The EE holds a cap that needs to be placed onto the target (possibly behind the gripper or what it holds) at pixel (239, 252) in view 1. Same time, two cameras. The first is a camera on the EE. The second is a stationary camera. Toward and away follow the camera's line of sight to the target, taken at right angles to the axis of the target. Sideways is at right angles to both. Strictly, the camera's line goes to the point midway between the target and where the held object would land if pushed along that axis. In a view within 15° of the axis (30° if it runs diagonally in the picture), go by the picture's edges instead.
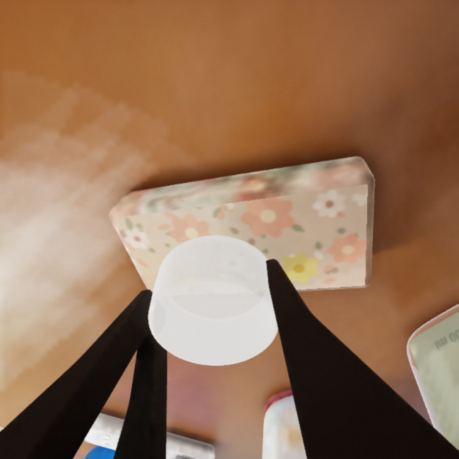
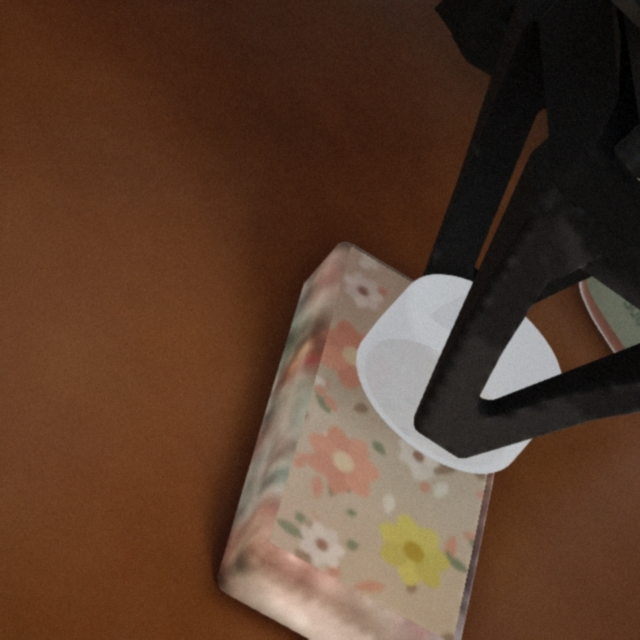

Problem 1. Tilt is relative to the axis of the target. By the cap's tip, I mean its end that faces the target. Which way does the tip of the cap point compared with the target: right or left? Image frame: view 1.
Left

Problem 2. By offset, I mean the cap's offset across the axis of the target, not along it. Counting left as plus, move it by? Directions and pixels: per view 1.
-6.5 mm

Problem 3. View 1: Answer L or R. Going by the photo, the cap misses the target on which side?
L

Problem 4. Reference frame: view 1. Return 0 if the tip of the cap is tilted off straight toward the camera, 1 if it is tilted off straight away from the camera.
1

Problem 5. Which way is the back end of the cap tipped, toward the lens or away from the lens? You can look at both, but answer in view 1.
Toward the lens

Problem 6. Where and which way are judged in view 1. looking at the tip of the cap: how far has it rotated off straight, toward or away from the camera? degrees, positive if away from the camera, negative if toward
+5°
